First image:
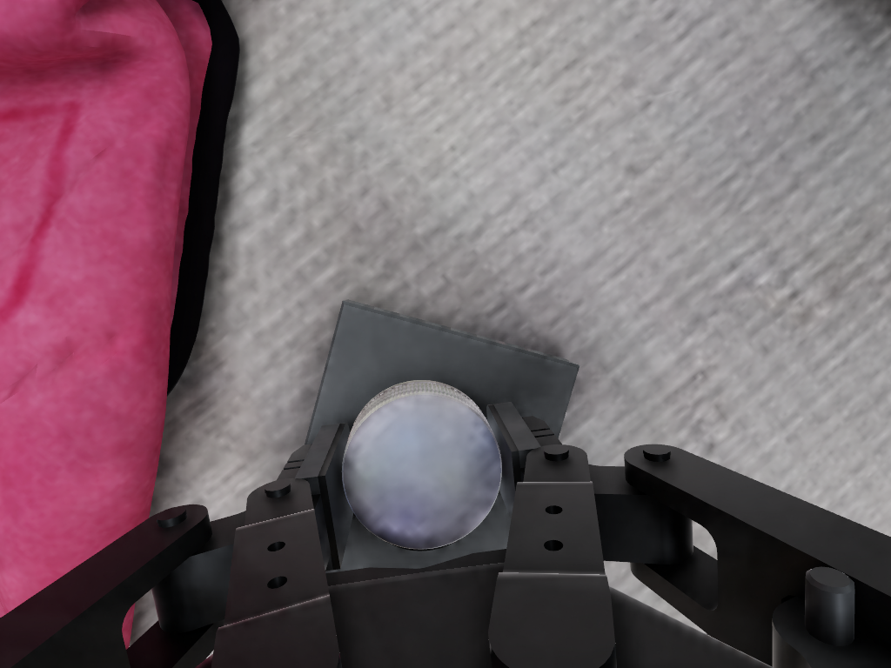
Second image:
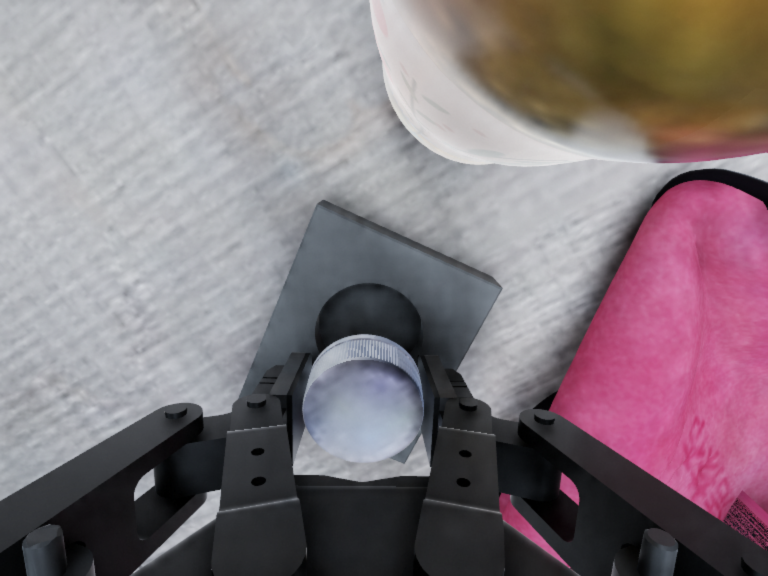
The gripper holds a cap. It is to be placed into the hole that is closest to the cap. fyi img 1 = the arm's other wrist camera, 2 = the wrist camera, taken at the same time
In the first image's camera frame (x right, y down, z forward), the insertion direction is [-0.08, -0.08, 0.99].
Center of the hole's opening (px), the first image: (423, 485)
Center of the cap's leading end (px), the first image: (421, 451)
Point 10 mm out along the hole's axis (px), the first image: (424, 498)
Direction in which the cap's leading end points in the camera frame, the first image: [-0.07, -0.07, 0.99]
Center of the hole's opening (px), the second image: (369, 335)
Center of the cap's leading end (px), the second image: (365, 385)
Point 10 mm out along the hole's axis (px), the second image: (368, 346)
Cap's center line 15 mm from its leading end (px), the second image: (363, 409)
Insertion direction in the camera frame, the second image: [0.00, -0.29, 0.96]
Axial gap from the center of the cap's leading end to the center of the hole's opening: 12.3 mm
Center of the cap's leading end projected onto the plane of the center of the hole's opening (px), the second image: (366, 369)
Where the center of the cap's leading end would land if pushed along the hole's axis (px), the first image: (419, 439)
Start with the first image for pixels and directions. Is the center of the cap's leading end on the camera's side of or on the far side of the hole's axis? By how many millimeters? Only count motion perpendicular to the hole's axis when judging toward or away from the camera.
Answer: Camera's side, 14.2 mm
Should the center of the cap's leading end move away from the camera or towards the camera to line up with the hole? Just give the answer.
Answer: Away
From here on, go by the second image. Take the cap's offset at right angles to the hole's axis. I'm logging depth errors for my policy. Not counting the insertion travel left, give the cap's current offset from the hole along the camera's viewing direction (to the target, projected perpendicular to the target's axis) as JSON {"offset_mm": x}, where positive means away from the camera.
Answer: {"offset_mm": 14.2}
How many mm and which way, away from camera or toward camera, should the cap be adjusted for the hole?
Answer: 14.2 mm toward the camera.
